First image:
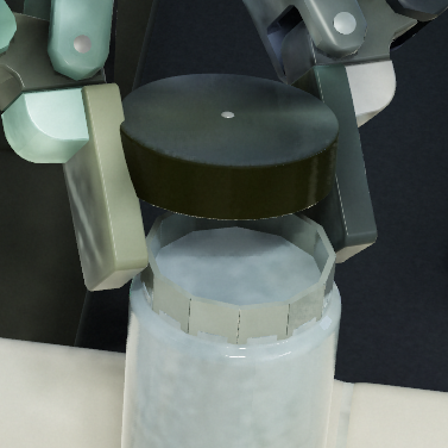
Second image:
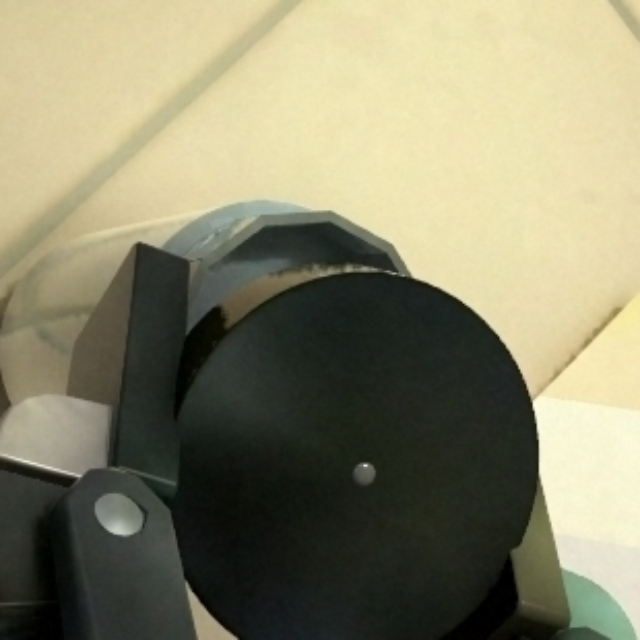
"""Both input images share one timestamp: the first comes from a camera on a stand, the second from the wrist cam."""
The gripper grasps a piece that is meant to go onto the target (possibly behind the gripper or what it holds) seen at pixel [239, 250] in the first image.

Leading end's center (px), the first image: (224, 172)
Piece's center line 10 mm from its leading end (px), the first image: (227, 126)
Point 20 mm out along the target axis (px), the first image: (247, 167)
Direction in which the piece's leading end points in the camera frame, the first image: [-0.05, 0.89, 0.46]
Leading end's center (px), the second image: (324, 448)
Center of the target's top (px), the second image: (308, 357)
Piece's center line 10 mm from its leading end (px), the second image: (355, 468)
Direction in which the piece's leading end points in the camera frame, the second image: [-0.31, -0.05, 0.95]
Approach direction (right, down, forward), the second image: [-0.41, 0.09, 0.91]
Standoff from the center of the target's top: 12 mm
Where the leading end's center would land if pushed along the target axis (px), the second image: (283, 440)
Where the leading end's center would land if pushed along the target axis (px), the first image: (220, 219)

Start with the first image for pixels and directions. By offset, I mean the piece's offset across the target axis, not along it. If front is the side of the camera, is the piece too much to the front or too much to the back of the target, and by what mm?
Too much to the back, 10 mm.

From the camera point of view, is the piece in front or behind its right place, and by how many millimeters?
Behind, 10 mm

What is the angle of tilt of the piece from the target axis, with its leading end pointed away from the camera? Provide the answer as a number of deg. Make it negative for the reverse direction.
-10.1

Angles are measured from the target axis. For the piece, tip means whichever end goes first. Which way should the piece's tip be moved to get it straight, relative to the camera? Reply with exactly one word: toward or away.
away
